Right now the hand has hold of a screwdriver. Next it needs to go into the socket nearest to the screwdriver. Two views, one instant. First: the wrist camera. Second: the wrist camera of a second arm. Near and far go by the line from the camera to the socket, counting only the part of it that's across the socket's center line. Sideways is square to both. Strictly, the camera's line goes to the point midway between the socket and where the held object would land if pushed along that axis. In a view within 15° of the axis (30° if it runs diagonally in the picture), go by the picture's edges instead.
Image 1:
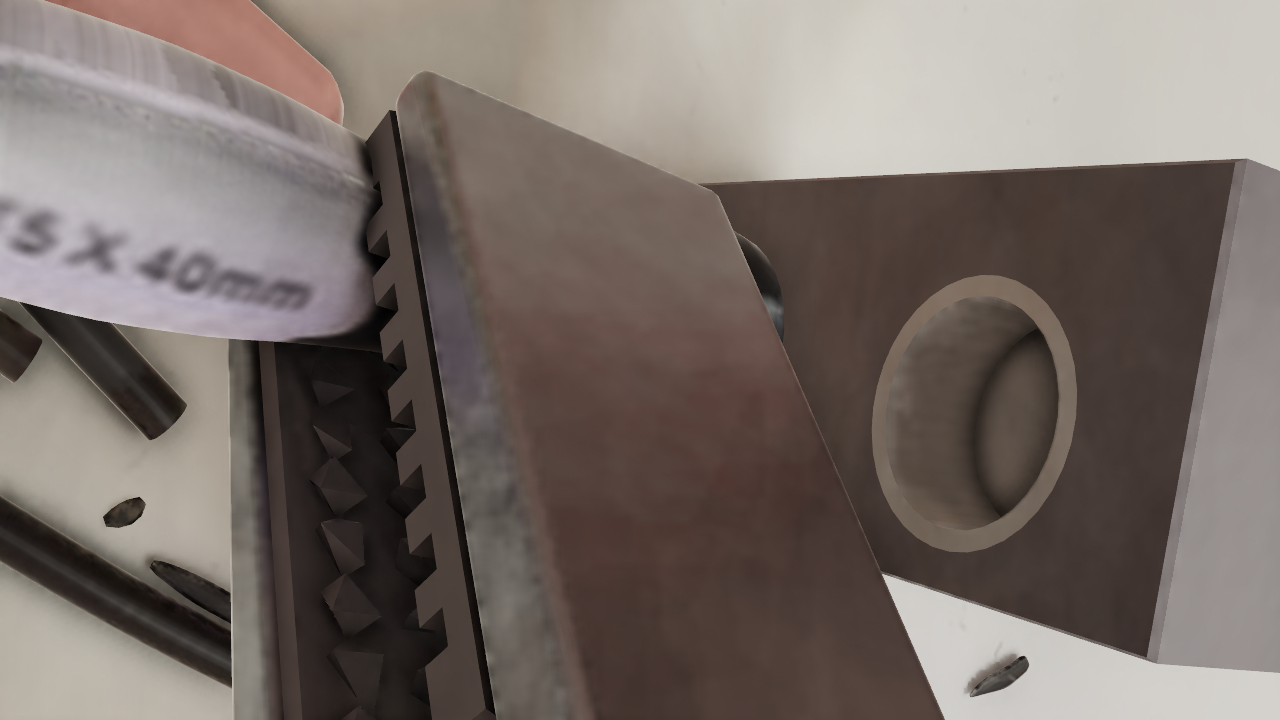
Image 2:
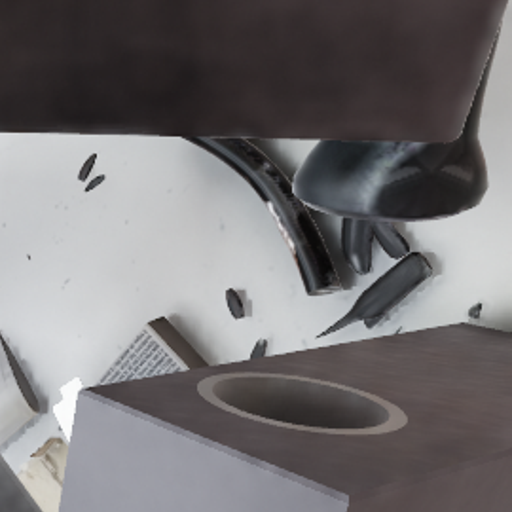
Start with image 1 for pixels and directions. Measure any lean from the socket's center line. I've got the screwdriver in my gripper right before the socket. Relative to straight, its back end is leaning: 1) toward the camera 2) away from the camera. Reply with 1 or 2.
1
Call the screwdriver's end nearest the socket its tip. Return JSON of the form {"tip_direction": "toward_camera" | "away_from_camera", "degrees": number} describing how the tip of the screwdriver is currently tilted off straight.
{"tip_direction": "away_from_camera", "degrees": 8}
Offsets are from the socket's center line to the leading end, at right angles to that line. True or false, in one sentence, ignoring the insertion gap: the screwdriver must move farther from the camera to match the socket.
False, it must not move farther from the camera.
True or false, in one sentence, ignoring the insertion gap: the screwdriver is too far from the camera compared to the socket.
True, it is too far from the camera.
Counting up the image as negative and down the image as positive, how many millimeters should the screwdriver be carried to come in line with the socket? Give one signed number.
+0.8 mm
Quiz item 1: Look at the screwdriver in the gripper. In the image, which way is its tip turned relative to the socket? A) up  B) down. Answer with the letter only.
B
